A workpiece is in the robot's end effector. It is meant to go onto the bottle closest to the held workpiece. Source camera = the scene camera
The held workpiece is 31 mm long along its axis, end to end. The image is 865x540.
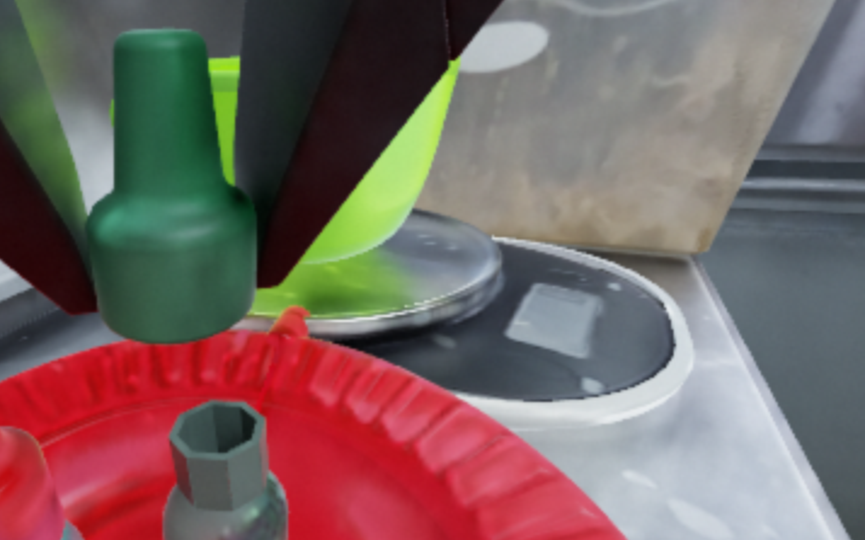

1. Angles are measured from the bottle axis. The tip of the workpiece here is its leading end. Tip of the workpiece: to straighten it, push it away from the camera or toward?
Toward
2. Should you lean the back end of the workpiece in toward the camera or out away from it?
away
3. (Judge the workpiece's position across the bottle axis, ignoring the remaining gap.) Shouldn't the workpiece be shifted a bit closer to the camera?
No
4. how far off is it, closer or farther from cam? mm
closer, 3.7 mm
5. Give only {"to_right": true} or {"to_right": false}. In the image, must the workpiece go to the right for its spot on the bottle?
{"to_right": true}
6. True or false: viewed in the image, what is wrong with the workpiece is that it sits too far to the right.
False
